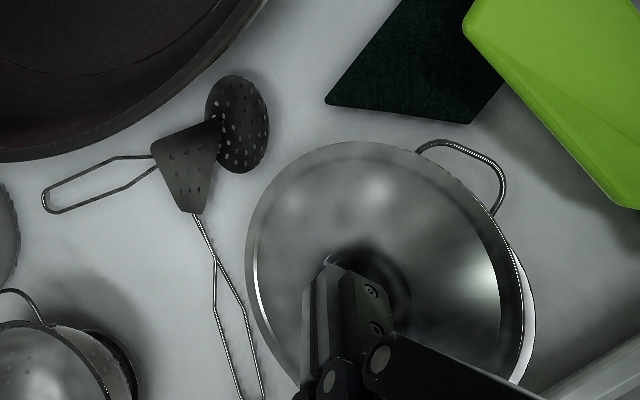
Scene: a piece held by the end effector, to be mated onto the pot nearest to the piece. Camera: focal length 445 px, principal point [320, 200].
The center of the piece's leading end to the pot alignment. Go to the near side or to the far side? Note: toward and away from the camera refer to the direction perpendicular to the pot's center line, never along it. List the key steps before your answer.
Leading end at [362, 291], pot at [390, 316]
Gap along the axis ≈ 17.9 mm
Pushed straight on, it lands at [370, 275]
Its miss has a component of 31.1 px to the near side
Scale that way ≈ 2.53 px/mm
Offset = 31.1 / 2.53 = 12.3 mm
=> Far side
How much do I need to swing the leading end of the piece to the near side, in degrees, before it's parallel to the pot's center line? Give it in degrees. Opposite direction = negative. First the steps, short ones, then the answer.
Leading end at [362, 291]
10 mm back along its center line: [348, 301]
If it were straight, that would be at [357, 301]
The difference has a component of 3.9 px to the far side
At about 2.98 px/mm, that's 3.9 / 2.98 = 1.3 mm
Its back end leans asin(1.3 / 10) = 7° that way, so its leading end points to the near side
=> -7
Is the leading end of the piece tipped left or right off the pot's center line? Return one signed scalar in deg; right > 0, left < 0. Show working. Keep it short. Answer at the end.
Leading end at [362, 291]
10 mm back along its center line: [348, 301]
If it were straight, that would be at [357, 301]
The difference has a component of 8.3 px left
At about 3.2 px/mm, that's 8.3 / 3.2 = 2.6 mm
Its back end leans asin(2.6 / 10) = 15° that way, so its leading end points right
=> 15
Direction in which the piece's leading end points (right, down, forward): [0.52, -0.16, 0.84]
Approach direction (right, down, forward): [0.25, -0.13, 0.96]
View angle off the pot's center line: 23 degrees
